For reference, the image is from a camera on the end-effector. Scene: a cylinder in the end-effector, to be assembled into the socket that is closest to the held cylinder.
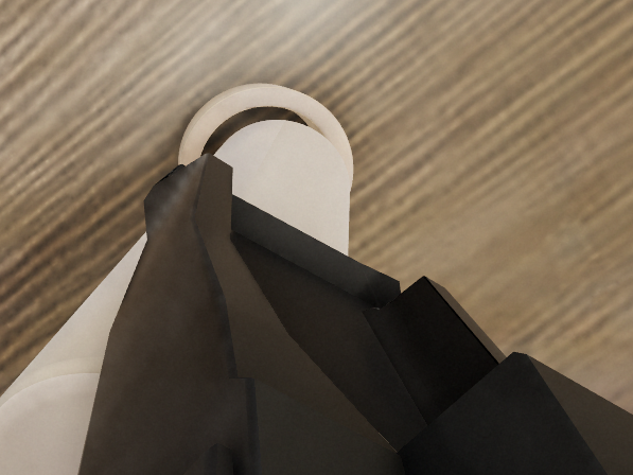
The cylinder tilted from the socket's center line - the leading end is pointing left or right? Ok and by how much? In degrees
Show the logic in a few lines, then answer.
Leading end at (277, 186)
10 mm back along its center line: (271, 201)
If it were straight, that would be at (286, 198)
The difference has a component of 14.5 px left
At about 5.13 px/mm, that's 14.5 / 5.13 = 2.8 mm
Its rear end leans asin(2.8 / 10) = 16° that way, so its leading end points right
Final answer: Right, 16 deg
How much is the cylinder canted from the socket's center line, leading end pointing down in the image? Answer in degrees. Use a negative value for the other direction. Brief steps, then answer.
Leading end at (277, 186)
10 mm back along its center line: (271, 201)
If it were straight, that would be at (286, 198)
The difference has a component of 4.1 px down in the image
At about 4.93 px/mm, that's 4.1 / 4.93 = 0.8 mm
Its rear end leans asin(0.8 / 10) = 5° that way, so its leading end points up in the image
Final answer: -5
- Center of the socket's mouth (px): (265, 174)
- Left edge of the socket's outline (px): (197, 173)
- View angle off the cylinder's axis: 19 deg
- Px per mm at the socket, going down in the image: 4.2
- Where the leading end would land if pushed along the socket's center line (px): (268, 174)
